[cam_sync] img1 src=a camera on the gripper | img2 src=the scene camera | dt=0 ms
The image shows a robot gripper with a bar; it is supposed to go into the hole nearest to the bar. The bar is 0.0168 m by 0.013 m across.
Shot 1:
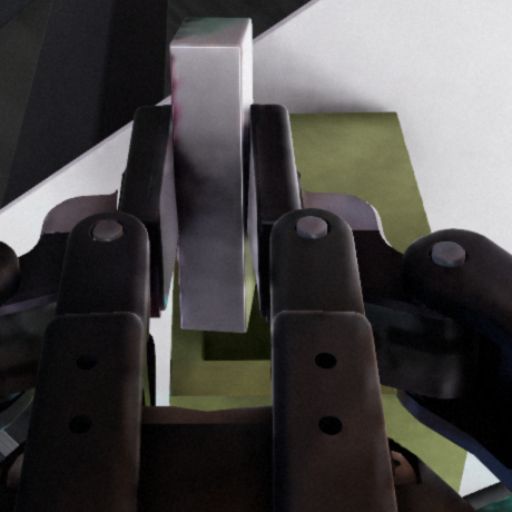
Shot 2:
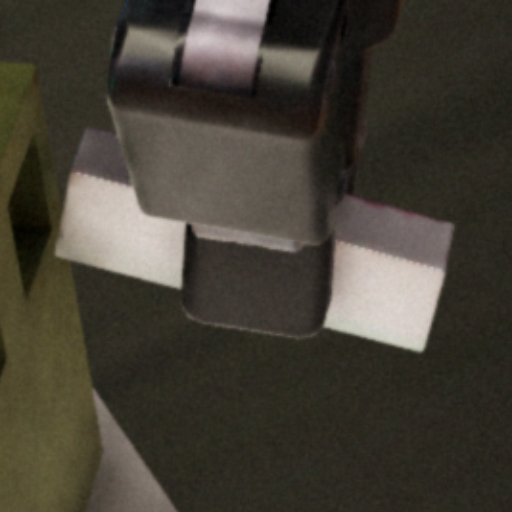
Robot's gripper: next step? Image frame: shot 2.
Tilt the bar's back end 11° up in the image and 11° closer to the camera, pivoting on its leading end. Turn it 9° counterclockwise, as seen from its back end. Move the bar 4.4 mm down in the image and 2.2 mm closer to the camera. Then guide it straight in.
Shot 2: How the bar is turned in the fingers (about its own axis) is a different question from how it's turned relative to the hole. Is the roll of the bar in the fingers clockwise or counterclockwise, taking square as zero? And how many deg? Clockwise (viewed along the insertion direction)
clockwise, 8°
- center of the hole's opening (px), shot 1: x=242, y=317
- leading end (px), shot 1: x=219, y=307
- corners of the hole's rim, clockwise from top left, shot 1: x=201, y=279, x=280, y=278, x=287, y=360, x=201, y=361
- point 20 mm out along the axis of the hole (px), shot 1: x=242, y=248
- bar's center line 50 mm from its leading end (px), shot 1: x=212, y=73
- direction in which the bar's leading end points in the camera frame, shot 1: [0.04, 0.95, 0.30]
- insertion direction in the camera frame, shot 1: [0.04, 0.84, 0.54]
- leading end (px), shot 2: x=68, y=190
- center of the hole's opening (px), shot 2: x=30, y=217
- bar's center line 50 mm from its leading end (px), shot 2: x=385, y=273
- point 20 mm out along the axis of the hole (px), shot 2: x=156, y=226
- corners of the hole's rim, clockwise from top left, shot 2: x=34, y=130, x=51, y=229, x=25, y=303, x=7, y=204
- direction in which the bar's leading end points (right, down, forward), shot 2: [-0.96, -0.25, 0.08]
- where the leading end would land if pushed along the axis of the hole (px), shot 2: x=35, y=188
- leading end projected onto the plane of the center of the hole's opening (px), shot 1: x=219, y=324
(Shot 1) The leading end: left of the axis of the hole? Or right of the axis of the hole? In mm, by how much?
left, 4.6 mm
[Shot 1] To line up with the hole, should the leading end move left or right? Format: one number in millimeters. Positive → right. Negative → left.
4.6
